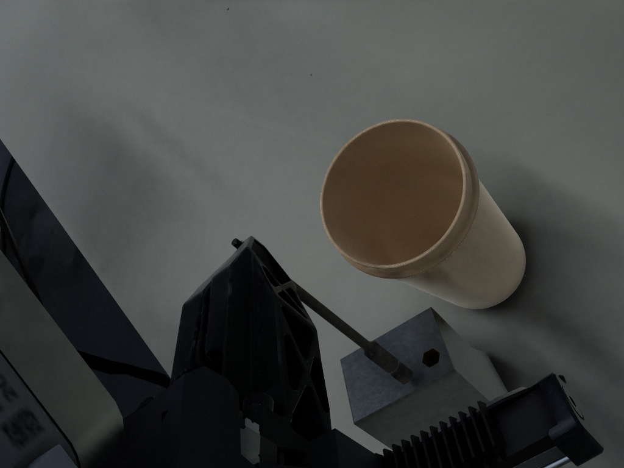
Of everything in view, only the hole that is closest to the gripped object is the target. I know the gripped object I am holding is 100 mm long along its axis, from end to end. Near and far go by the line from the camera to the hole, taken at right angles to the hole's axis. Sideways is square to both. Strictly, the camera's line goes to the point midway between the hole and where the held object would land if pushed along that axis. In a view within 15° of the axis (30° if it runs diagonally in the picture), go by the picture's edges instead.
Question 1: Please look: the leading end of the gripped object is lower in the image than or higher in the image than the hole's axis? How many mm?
Lower, 11.9 mm
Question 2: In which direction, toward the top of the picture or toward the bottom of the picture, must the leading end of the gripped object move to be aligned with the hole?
Up
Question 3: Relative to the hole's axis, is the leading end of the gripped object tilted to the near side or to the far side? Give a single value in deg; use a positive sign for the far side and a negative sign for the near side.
2
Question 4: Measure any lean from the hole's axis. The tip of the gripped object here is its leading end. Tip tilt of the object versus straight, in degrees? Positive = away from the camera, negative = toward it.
+2°
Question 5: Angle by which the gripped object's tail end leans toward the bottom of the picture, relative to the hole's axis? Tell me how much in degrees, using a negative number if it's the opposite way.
1
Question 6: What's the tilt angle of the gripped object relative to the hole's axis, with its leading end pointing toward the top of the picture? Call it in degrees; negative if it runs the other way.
1
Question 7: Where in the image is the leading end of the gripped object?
x=406, y=376
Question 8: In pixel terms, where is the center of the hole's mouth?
x=431, y=357
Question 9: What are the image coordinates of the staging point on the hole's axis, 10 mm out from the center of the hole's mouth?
x=418, y=346
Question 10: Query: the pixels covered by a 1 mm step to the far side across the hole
2.0
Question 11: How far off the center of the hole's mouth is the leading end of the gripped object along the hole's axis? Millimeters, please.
5.3 mm
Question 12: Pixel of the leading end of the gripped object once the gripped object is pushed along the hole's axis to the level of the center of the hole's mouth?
x=413, y=382
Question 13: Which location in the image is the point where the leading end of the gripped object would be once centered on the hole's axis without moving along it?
x=424, y=351
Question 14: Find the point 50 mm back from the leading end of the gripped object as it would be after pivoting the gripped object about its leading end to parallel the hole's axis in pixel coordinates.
x=331, y=315
